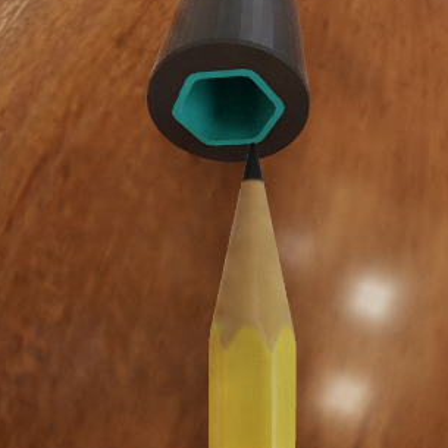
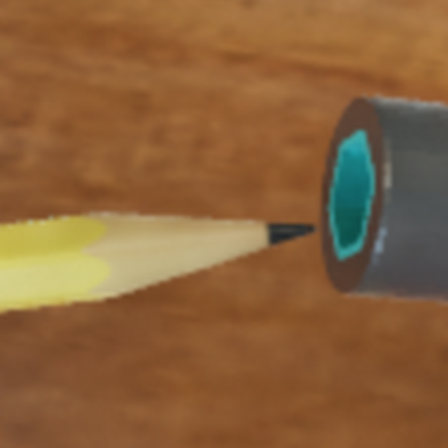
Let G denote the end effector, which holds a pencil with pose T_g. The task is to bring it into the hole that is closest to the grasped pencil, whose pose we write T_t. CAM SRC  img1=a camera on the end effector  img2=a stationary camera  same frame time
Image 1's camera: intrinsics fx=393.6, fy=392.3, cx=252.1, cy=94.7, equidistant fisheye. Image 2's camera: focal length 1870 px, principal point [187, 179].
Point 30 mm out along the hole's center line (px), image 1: [200, 431]
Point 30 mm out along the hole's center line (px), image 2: [8, 162]
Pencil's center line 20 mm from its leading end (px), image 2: [88, 257]
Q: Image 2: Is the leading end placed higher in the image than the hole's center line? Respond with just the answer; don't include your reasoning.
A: No
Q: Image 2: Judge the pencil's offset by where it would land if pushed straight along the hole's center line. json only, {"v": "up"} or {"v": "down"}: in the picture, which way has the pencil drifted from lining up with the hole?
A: {"v": "down"}
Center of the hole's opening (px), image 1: [227, 111]
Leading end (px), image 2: [317, 228]
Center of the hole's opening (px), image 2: [350, 195]
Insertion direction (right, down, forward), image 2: [0.97, 0.09, 0.23]
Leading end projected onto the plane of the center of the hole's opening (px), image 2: [348, 231]
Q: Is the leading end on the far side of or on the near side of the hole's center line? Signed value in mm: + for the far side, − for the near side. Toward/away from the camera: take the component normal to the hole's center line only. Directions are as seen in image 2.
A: -0.4
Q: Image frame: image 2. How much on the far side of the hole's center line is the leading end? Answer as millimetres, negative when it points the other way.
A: -0.4
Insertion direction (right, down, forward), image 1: [0.02, -0.66, 0.75]
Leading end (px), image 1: [252, 141]
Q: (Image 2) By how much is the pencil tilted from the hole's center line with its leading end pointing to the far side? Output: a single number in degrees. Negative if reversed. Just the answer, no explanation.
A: -15.6
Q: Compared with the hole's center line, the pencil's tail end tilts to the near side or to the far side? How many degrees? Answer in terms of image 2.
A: Far side, 15.6°
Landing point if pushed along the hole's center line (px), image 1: [253, 122]
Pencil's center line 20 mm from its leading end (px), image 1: [251, 344]
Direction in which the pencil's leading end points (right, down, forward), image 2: [0.99, -0.13, -0.04]
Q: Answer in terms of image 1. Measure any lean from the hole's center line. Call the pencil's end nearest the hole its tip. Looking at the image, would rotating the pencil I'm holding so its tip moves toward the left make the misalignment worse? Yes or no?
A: Yes
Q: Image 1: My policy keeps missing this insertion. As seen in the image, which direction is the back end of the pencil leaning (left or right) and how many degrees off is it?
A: Right, 2.2 degrees
